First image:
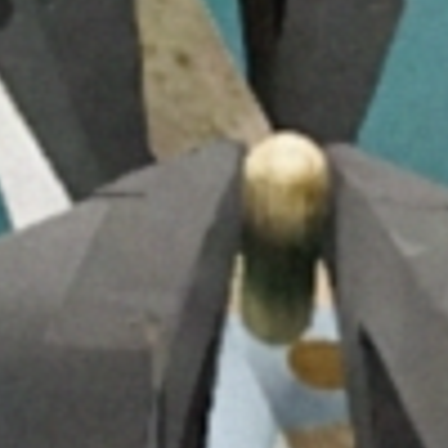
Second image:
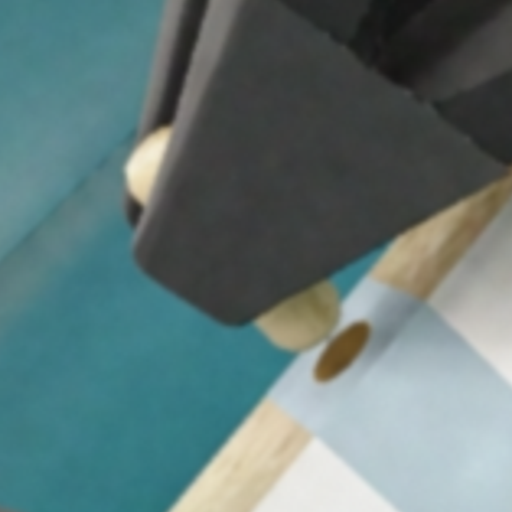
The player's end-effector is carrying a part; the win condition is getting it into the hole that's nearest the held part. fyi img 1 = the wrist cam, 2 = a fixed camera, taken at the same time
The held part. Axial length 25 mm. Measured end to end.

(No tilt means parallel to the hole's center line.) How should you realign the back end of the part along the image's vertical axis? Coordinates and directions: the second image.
Tilt it down

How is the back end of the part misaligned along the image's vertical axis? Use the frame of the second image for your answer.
Tilted up

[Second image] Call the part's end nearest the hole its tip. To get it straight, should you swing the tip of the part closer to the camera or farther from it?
closer

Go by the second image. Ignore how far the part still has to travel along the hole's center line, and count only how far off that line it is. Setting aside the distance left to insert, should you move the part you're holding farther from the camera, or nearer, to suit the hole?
Farther

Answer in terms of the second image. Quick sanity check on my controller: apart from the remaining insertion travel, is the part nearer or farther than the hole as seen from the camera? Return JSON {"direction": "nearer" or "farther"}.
{"direction": "nearer"}
